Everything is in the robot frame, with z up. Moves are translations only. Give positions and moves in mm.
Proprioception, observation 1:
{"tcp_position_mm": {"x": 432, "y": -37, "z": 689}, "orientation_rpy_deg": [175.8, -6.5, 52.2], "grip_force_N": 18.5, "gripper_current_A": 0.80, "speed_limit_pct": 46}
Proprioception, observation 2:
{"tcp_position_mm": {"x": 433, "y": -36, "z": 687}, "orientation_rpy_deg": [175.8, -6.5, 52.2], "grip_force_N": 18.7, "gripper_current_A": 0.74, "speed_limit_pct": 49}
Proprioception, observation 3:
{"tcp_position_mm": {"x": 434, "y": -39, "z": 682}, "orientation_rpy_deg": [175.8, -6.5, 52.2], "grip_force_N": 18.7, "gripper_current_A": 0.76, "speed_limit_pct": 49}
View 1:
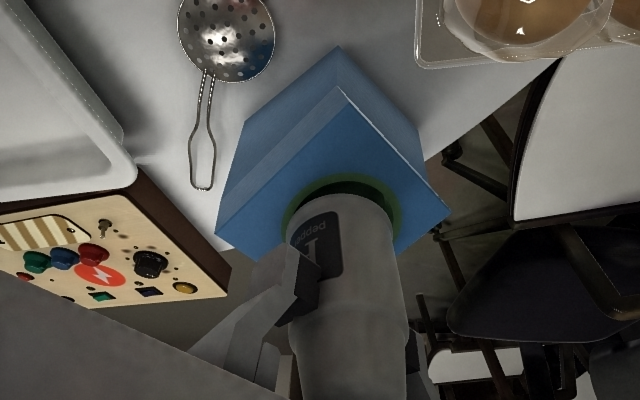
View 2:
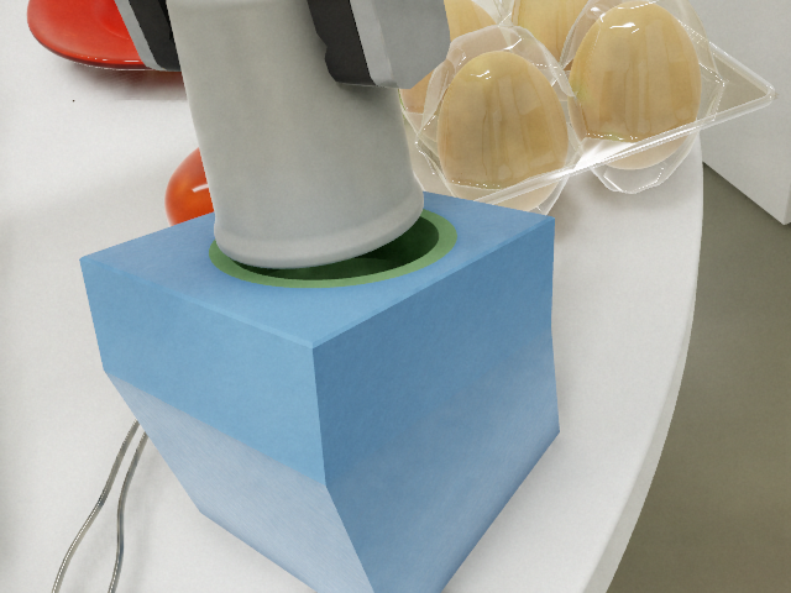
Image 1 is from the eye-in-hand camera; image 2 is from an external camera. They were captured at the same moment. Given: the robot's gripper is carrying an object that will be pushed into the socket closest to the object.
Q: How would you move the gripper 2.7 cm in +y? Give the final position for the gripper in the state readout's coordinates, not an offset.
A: {"x": 434, "y": -12, "z": 682}
